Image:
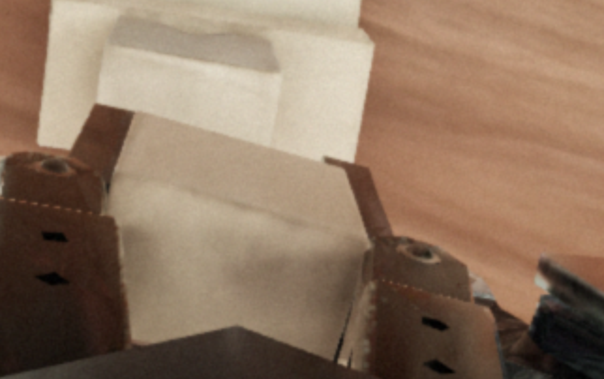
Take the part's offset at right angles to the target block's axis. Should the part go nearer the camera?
Yes
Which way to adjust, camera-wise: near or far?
Near.
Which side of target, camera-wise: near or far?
Far.
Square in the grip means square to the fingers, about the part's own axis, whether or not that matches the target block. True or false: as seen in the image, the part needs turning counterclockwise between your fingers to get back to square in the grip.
True
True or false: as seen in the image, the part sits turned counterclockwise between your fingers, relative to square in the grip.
False
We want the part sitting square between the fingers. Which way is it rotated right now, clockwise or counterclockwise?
Right now it's rotated clockwise, by 3°.
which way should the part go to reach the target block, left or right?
left
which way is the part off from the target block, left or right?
right
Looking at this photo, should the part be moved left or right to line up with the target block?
It should be moved left.
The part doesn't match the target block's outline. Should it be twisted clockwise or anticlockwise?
anticlockwise
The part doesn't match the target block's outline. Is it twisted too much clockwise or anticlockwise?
clockwise
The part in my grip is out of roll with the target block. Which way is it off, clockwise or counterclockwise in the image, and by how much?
Clockwise, by 6°.
